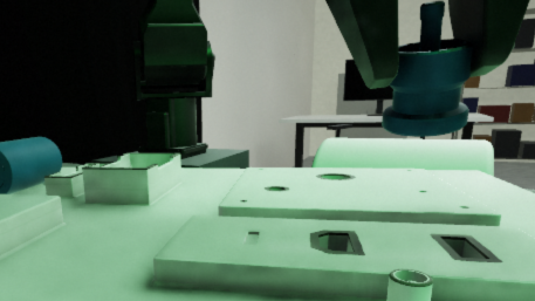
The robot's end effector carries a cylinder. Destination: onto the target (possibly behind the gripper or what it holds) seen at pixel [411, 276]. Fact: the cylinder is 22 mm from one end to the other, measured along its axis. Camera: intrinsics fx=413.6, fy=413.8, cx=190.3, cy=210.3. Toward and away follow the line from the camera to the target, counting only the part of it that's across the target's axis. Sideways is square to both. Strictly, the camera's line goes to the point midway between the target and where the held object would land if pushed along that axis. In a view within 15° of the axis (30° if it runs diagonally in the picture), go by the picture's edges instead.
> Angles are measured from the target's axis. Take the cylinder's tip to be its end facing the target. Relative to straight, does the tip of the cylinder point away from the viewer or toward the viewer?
away
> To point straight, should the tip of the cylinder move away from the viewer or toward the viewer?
toward
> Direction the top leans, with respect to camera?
Toward the camera.
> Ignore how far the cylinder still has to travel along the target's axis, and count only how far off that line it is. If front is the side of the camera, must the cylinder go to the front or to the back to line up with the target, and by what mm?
To the front, 2 mm.
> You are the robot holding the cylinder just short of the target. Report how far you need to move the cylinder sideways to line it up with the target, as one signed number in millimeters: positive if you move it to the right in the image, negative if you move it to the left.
+1 mm
